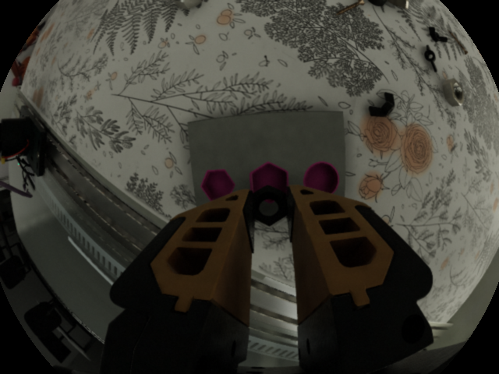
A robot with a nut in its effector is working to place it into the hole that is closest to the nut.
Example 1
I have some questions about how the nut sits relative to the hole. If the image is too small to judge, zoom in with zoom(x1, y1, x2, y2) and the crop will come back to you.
zoom(200, 120, 330, 250)
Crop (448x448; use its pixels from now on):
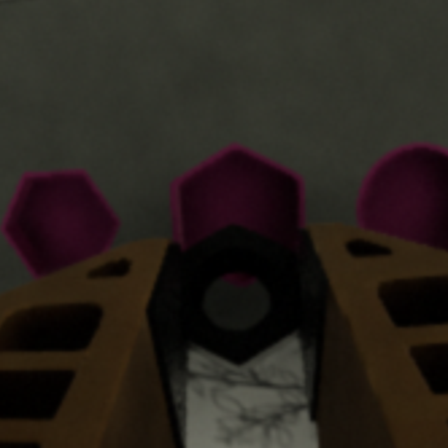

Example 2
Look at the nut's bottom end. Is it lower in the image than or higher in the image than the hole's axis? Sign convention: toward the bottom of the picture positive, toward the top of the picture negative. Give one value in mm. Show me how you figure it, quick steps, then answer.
Leading end at (237, 308), hole at (238, 216)
Gap along the axis ≈ 17.2 mm
Pushed straight in, it lands at (238, 275)
Its miss has a component of 58.4 px toward the bottom of the picture
Scale that way ≈ 5.63 px/mm
Offset = 58.4 / 5.63 = 10.4 mm
So: 10.4

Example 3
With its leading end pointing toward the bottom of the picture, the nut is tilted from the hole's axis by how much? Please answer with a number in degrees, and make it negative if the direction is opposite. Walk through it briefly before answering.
Leading end at (237, 308)
10 mm back along its center line: (235, 292)
If it were straight, that would be at (236, 332)
The difference has a component of 36.6 px toward the top of the picture
At about 7.03 px/mm, that's 36.6 / 7.03 = 5.2 mm
Its rear end leans asin(5.2 / 10) = 31° that way, so its leading end points toward the bottom of the picture
So: 31
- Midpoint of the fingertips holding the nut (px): (234, 258)
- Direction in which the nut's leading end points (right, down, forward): [0.12, 0.33, 0.94]
